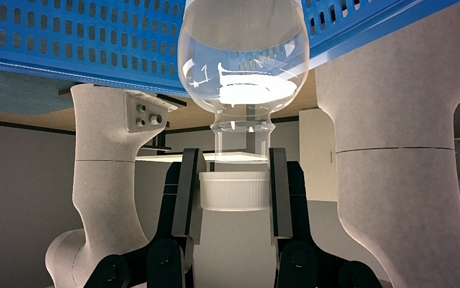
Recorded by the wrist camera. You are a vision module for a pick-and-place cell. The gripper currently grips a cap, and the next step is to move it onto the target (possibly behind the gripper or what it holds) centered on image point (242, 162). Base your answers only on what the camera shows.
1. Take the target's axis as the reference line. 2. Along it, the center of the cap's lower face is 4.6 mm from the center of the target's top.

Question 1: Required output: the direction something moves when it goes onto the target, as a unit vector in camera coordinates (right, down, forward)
[0.01, -0.99, 0.11]
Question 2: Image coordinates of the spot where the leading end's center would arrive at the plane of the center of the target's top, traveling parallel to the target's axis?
(234, 161)
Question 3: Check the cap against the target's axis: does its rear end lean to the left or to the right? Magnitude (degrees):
right, 1°
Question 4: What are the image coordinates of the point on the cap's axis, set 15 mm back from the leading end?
(234, 207)
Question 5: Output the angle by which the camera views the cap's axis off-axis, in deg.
89°
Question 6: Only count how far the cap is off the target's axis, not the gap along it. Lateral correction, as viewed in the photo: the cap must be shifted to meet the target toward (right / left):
Right
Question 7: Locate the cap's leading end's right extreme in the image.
(269, 172)
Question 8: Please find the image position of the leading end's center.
(234, 172)
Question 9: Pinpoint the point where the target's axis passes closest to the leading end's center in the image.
(242, 172)
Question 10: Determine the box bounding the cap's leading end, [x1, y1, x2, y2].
[199, 171, 269, 173]
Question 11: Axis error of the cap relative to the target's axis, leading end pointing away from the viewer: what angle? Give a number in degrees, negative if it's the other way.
1
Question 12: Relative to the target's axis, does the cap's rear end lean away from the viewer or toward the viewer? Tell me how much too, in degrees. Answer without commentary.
toward, 1°
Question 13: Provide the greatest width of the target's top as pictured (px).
55 px
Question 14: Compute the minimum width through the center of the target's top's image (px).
3 px
